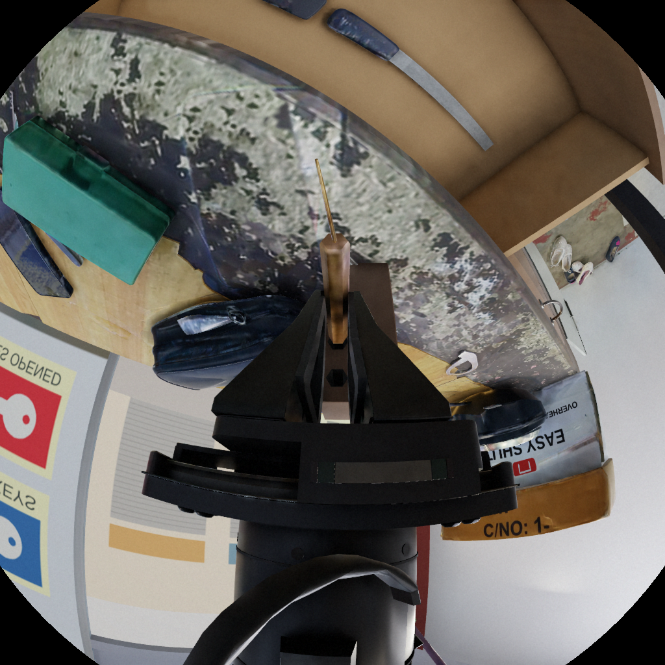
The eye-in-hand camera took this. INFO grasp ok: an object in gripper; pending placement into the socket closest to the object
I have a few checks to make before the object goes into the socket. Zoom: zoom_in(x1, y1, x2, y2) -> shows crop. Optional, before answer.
zoom_in(270, 280, 370, 380)
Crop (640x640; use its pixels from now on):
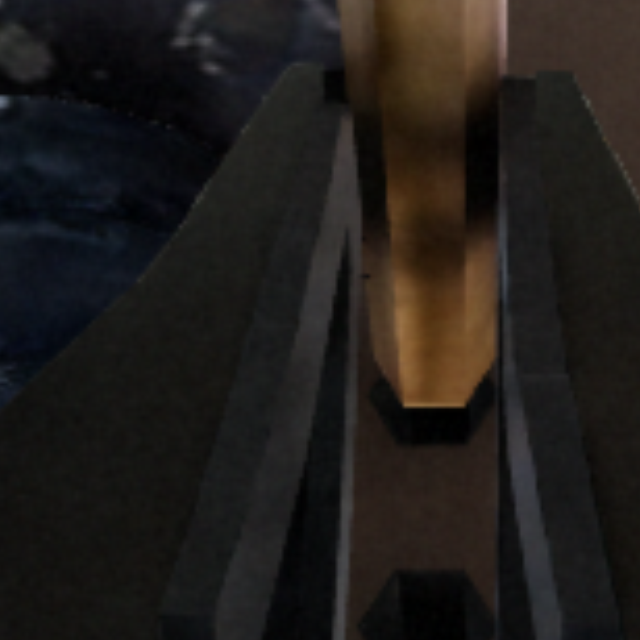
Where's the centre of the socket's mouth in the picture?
(433, 395)
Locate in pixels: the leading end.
(434, 365)
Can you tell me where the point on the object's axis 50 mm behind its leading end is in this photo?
(418, 44)
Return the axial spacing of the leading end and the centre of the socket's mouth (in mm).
10 mm
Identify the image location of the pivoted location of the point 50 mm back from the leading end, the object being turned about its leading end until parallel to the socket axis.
(405, 0)
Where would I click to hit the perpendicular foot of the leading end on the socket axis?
(429, 342)
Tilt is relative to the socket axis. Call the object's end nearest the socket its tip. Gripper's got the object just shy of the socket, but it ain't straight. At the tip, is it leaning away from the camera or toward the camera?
Away
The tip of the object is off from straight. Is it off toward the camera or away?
away
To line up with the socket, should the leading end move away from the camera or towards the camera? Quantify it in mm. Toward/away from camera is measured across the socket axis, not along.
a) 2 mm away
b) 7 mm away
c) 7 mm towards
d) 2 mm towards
a
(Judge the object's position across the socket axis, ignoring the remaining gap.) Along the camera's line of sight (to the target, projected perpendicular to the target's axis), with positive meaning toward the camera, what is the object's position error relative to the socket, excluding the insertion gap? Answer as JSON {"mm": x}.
{"mm": 2}
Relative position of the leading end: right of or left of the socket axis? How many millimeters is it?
0 mm
